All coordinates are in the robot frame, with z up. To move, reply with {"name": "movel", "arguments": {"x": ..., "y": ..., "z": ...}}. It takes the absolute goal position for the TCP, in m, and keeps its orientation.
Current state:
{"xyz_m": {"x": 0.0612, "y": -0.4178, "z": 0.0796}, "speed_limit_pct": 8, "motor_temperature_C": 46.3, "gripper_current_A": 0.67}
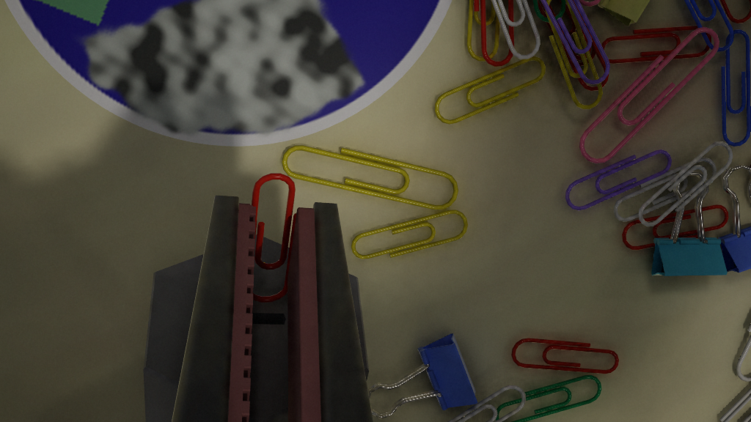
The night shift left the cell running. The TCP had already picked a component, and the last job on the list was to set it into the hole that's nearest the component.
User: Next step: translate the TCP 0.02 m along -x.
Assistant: {"name": "movel", "arguments": {"x": 0.0412, "y": -0.4178, "z": 0.0796}}
